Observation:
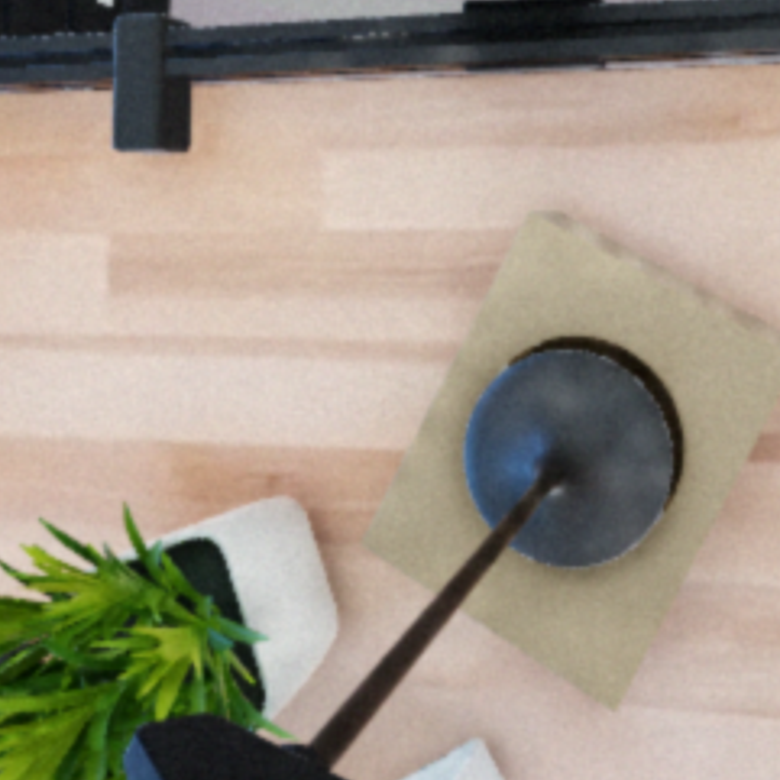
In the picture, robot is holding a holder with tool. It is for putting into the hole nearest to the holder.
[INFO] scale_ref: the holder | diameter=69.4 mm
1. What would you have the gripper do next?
Shift the holder 3.1 mm right and 3.7 mm up in the image. Then guide it straight in.
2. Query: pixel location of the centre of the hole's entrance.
[577, 443]
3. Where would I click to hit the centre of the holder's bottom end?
[568, 455]
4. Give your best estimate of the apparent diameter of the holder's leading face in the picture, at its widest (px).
217 px
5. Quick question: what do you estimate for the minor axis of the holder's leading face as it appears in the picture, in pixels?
202 px
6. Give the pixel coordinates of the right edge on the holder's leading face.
[672, 460]
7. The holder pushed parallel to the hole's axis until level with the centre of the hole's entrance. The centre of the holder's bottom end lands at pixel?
[568, 454]
